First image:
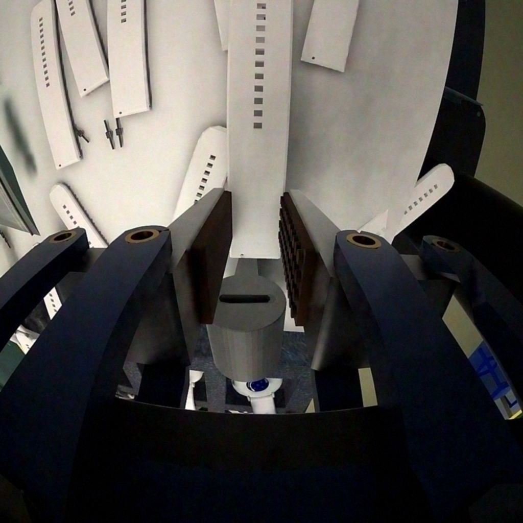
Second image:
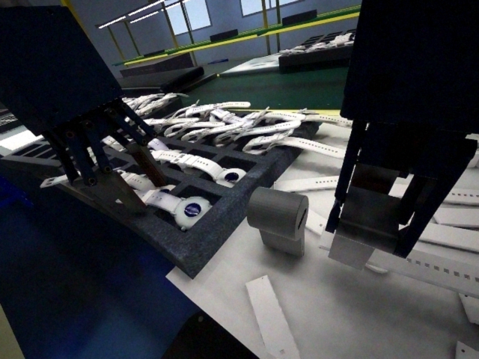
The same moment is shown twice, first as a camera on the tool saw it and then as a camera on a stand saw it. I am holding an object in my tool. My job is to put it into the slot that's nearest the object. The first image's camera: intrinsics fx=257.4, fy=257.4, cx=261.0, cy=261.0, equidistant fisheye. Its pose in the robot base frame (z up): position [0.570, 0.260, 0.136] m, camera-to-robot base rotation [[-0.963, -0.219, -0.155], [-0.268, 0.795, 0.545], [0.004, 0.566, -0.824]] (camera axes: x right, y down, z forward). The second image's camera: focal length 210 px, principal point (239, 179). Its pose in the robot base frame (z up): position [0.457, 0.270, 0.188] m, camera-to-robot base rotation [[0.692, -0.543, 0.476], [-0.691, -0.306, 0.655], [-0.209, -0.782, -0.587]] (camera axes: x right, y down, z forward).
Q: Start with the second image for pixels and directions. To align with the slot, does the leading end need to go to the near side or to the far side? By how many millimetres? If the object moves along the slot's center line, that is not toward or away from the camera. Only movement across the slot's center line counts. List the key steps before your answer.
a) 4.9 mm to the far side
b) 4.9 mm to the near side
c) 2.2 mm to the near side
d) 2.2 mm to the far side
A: The second image: leading end at (321, 235), slot at (302, 218)
The first image: leading end at (254, 257), slot at (244, 299)
Let g be the gap along the axis, d the offset away from the second image's camera, and s the offset downward in the second image
s ≈ 9.7 mm
In the second image it looks 16.4 mm out along the axis: 0.98 g + 0.22 d - 0.01 s = 16.4
In the first image it looks 5.3 mm across the axis (right is positive): -0.56 d + 0.83 s = 5.3
Solving: g = 15.7 mm, d = 4.9 mm
=> b

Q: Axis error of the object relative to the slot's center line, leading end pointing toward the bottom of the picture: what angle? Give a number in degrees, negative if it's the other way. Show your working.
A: Leading end at (321, 235)
50 mm back along its center line: (399, 258)
If it were straight, that would be at (399, 257)
The difference has a component of 0.8 px toward the bottom of the picture
At about 1.53 px/mm, that's 0.8 / 1.53 = 0.5 mm
Its tail end leans asin(0.5 / 50) = 1° that way, so its leading end points toward the top of the picture
=> -1
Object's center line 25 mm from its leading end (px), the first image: (256, 203)
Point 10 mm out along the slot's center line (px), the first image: (243, 281)
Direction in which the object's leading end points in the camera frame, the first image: [-0.03, 0.82, 0.57]
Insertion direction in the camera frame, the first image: [-0.01, 0.82, 0.57]
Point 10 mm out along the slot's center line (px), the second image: (315, 221)
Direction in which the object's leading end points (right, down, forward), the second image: [-0.84, -0.17, 0.52]
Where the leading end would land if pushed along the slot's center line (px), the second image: (301, 230)
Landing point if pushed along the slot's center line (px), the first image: (255, 285)

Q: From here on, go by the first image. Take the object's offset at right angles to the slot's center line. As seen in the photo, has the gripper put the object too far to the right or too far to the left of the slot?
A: It has put it too far to the right.
